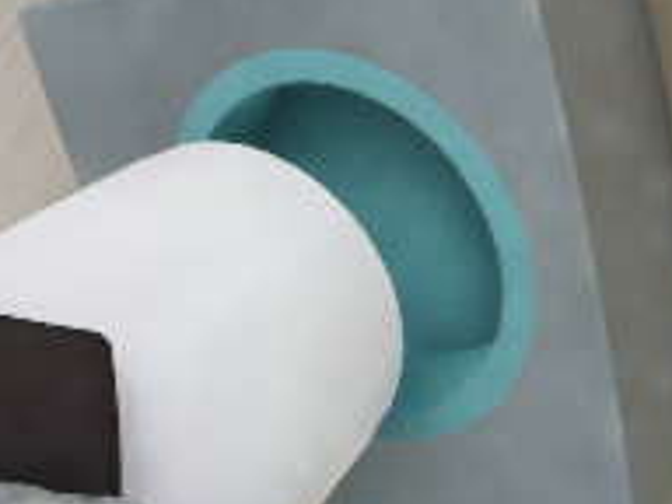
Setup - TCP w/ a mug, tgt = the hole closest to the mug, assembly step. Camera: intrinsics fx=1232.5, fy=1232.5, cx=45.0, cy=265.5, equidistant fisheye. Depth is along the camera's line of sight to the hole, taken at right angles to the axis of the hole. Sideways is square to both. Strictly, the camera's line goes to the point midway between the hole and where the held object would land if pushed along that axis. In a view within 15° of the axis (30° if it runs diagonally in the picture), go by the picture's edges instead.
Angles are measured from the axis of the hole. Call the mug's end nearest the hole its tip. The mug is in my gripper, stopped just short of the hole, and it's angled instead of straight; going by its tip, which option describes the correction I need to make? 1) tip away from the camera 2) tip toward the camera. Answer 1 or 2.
2

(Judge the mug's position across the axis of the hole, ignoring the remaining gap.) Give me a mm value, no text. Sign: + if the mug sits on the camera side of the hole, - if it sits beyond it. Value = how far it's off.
-8.0
